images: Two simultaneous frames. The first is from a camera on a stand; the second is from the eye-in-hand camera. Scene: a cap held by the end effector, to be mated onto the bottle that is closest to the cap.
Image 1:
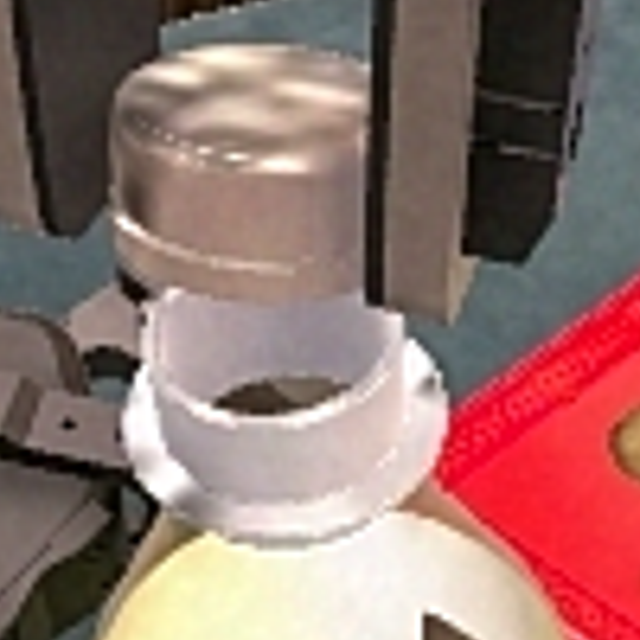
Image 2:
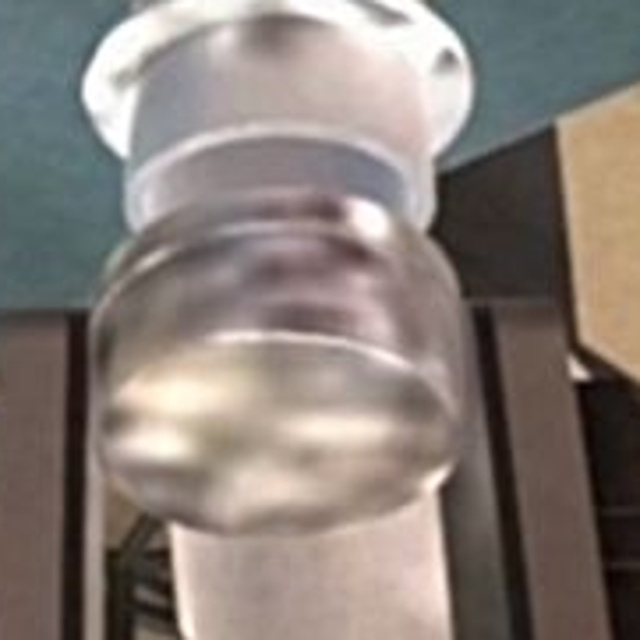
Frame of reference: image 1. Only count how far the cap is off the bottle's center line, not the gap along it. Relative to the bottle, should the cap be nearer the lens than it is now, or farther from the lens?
Nearer

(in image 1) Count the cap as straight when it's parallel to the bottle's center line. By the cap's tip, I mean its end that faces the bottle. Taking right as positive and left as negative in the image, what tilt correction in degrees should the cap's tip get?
6°

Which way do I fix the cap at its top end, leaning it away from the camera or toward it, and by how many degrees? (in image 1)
Toward the camera, 11°

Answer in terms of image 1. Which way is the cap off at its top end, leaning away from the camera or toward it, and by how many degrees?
Away from the camera, 11°

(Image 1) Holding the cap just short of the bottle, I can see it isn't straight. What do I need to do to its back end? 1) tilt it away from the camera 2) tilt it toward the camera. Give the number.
2
